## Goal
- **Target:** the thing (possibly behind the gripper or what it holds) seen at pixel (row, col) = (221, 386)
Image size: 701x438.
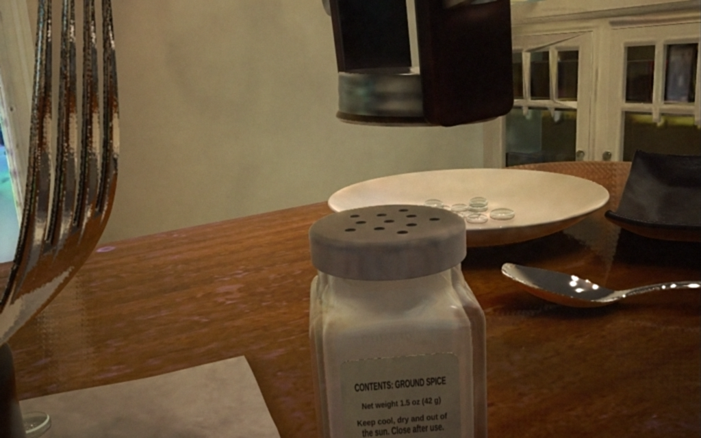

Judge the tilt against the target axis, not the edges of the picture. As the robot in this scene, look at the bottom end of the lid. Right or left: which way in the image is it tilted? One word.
left
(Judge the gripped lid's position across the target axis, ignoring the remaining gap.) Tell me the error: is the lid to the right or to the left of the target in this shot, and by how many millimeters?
To the right, 9 millimeters
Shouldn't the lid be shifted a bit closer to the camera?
Yes
